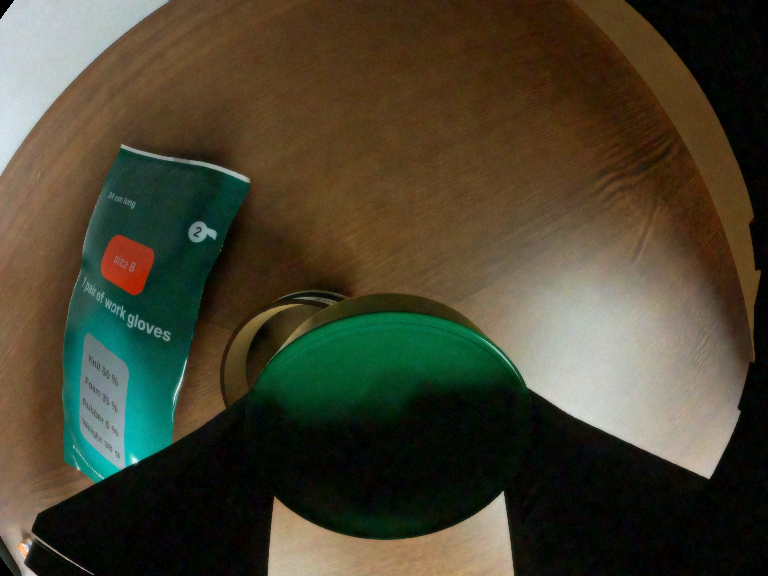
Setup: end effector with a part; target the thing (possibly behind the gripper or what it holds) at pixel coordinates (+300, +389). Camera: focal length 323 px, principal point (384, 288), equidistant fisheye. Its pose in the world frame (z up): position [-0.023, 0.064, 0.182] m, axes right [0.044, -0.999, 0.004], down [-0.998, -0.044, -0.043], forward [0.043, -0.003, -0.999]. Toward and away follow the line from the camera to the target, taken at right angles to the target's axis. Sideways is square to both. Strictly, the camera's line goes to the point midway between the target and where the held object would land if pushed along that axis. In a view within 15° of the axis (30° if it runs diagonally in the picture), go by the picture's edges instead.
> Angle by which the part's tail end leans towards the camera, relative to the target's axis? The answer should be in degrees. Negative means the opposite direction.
-12
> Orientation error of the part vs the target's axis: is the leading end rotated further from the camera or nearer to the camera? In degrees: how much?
Nearer, 12 degrees
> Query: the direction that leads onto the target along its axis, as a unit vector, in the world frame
[0.00, 0.00, -1.00]
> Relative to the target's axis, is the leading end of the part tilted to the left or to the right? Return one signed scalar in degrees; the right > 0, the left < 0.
-6
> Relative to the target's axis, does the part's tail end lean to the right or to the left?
Right
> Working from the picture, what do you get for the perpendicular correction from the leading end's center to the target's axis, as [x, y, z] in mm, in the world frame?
[0.1, 28.1, 0.0]
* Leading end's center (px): (387, 410)
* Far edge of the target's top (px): (272, 460)
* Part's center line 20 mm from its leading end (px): (390, 457)
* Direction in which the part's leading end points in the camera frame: [-0.02, -0.18, 0.98]
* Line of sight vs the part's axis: 32 degrees
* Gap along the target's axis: 14 mm
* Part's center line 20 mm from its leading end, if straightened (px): (389, 440)
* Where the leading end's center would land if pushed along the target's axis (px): (387, 395)
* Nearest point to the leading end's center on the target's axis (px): (287, 402)
